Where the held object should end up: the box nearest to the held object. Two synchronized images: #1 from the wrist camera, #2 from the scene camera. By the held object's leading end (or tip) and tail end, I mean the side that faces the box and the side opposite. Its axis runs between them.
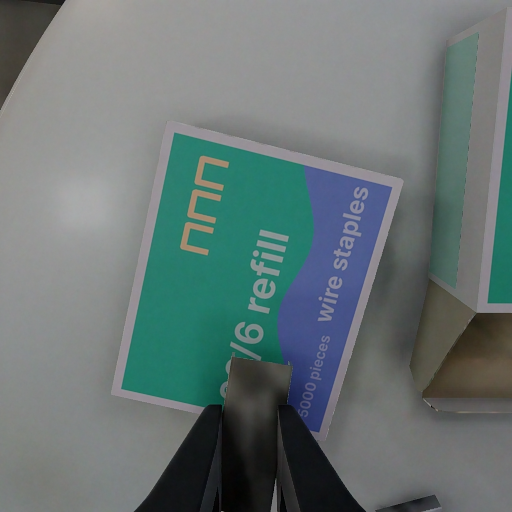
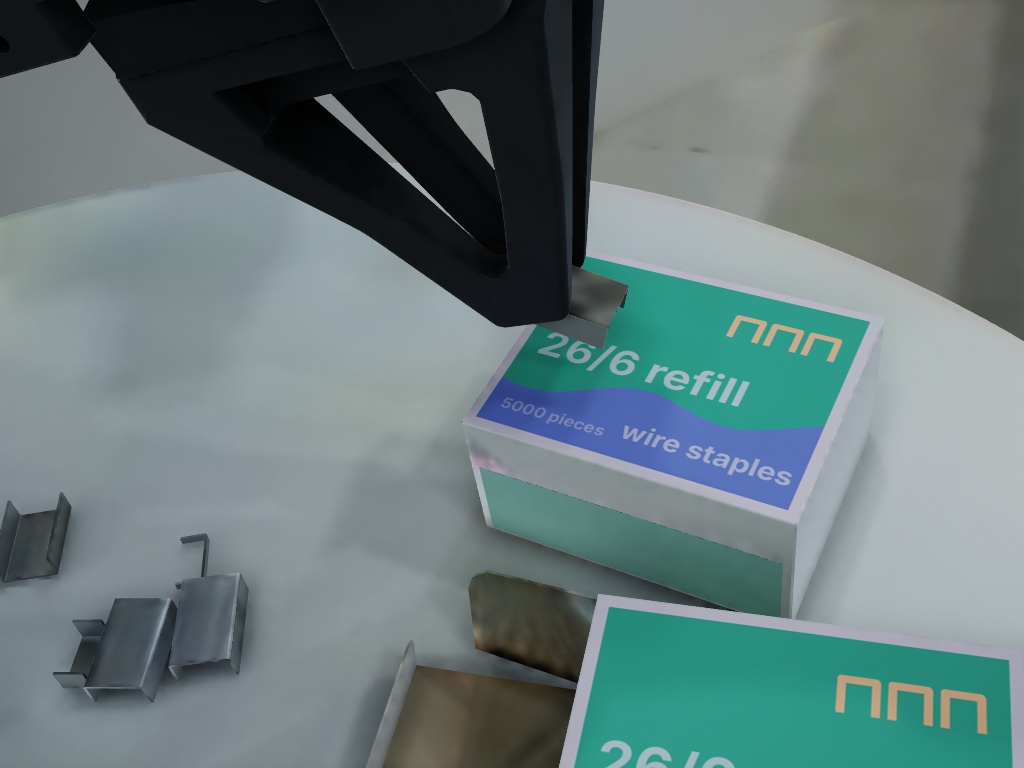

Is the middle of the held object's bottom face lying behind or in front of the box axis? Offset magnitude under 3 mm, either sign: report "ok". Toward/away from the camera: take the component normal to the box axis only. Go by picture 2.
behind
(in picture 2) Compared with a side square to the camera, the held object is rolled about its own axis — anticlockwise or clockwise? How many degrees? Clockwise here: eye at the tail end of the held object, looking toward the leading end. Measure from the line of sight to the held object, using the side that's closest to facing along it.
14.5 degrees clockwise
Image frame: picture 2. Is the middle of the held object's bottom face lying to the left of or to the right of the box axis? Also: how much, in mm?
24 mm left
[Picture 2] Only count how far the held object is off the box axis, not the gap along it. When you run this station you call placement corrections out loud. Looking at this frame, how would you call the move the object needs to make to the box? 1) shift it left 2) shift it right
2
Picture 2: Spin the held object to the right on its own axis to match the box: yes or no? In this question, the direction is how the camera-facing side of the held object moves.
no
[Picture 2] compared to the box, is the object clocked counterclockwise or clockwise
counterclockwise
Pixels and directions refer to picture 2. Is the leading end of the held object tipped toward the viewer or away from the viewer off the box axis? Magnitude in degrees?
3.3 degrees away
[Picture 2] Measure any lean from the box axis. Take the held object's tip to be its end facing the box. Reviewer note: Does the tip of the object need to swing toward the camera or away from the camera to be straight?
The tip needs to swing 3.3° toward the camera.
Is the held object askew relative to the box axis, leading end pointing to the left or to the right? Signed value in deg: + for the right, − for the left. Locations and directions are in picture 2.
-13.5
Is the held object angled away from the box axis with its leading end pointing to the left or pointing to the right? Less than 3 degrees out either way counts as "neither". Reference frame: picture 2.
left
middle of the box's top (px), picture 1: (251, 292)
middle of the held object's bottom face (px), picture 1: (250, 428)
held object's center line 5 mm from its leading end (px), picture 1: (250, 435)
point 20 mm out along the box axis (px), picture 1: (251, 321)
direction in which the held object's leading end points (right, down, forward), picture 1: [-0.01, 0.04, 1.00]
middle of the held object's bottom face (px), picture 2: (538, 300)
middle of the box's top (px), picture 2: (674, 368)
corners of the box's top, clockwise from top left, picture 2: (578, 246), (886, 316), (797, 525), (458, 421)
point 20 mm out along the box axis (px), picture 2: (670, 291)
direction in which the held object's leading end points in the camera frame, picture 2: [-0.11, 0.65, 0.76]
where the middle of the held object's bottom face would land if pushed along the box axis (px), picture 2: (548, 358)
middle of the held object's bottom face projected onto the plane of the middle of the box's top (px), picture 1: (250, 392)
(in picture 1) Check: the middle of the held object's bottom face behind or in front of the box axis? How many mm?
25 mm behind
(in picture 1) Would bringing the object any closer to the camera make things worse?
No
